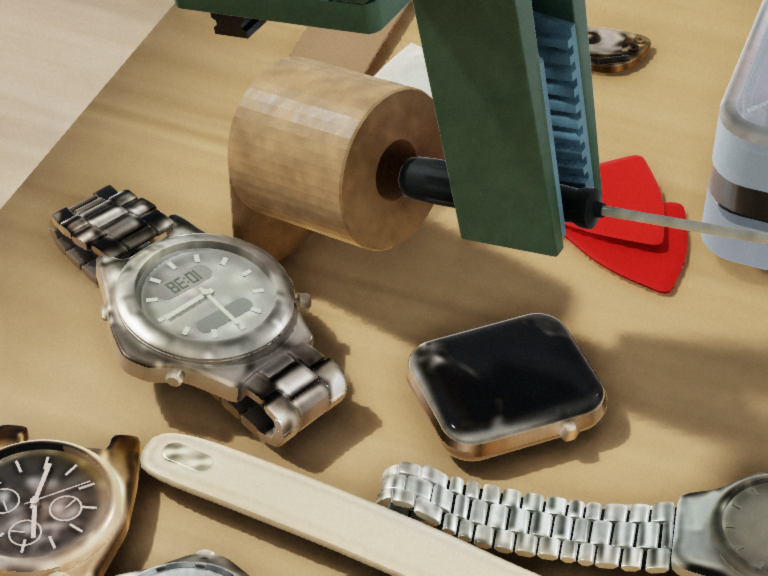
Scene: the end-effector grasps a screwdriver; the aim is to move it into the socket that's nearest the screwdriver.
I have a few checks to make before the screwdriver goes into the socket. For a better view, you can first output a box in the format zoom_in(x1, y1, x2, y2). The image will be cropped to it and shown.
zoom_in(360, 100, 480, 220)
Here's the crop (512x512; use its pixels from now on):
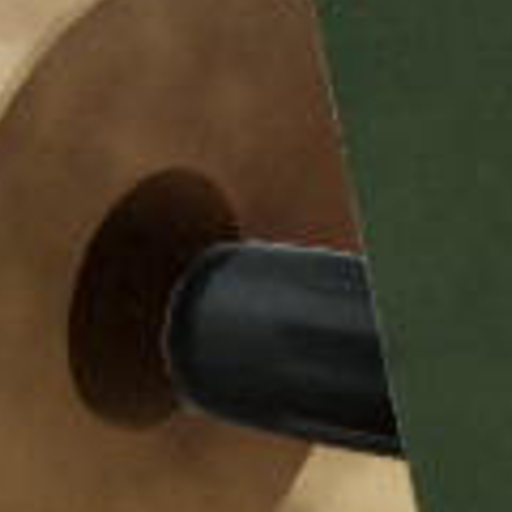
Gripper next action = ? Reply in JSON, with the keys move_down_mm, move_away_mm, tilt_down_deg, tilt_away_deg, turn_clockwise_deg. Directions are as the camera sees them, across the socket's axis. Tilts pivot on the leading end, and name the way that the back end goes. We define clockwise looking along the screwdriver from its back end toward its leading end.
{"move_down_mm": -0.7, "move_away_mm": 0.2, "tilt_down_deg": 7, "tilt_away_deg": -7, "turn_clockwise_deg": 0}
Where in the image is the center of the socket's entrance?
(155, 300)
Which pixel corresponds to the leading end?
(195, 325)
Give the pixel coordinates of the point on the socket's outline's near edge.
(76, 276)
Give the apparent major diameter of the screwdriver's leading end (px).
173 px
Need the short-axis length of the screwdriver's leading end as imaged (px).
83 px
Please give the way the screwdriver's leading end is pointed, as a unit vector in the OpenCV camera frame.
[-0.86, -0.17, 0.48]
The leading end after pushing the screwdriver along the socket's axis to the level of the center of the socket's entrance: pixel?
(149, 311)
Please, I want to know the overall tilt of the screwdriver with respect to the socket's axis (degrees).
10°
